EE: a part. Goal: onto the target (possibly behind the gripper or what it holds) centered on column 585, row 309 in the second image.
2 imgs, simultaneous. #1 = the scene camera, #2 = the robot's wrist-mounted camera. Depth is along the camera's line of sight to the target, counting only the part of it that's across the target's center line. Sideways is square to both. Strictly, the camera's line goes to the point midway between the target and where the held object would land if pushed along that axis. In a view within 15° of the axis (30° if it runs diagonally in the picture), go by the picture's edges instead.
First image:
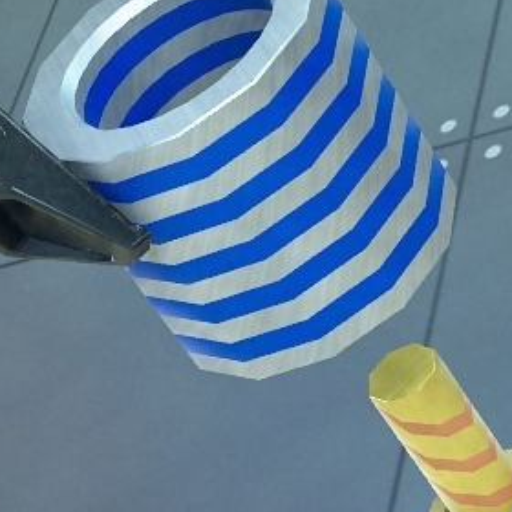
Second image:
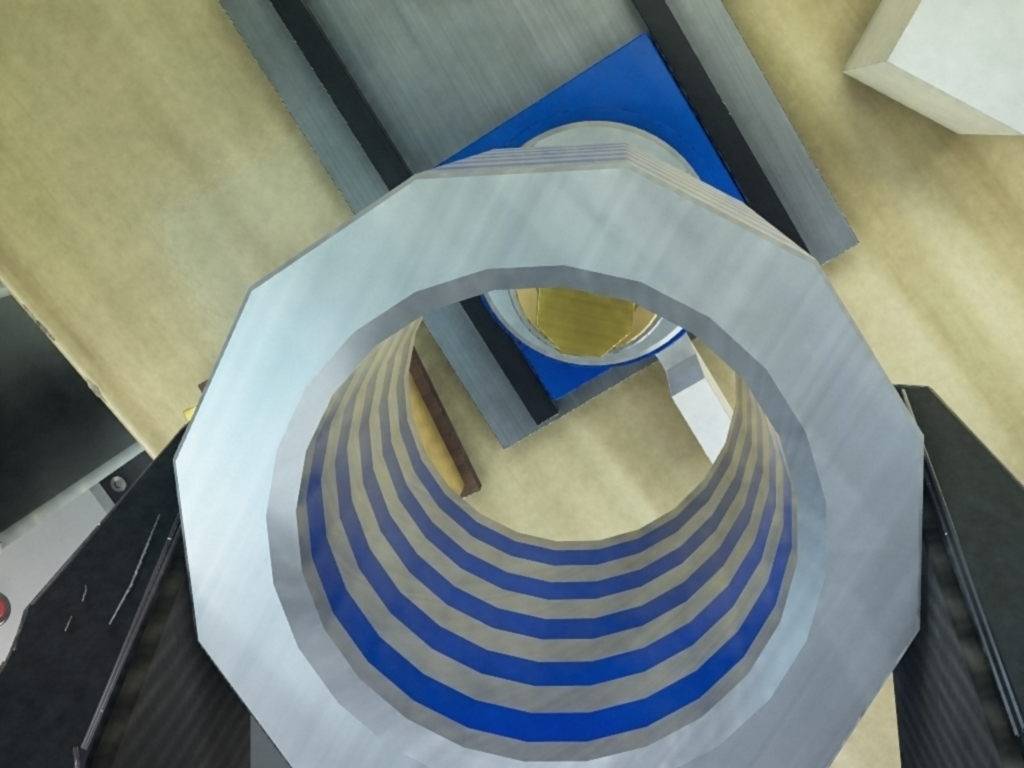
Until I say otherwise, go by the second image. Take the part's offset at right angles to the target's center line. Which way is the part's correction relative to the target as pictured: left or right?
Right
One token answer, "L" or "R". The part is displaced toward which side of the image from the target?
L
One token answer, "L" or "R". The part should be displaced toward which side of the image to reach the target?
R
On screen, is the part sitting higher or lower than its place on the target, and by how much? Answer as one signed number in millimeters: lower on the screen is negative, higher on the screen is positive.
-3.8 mm
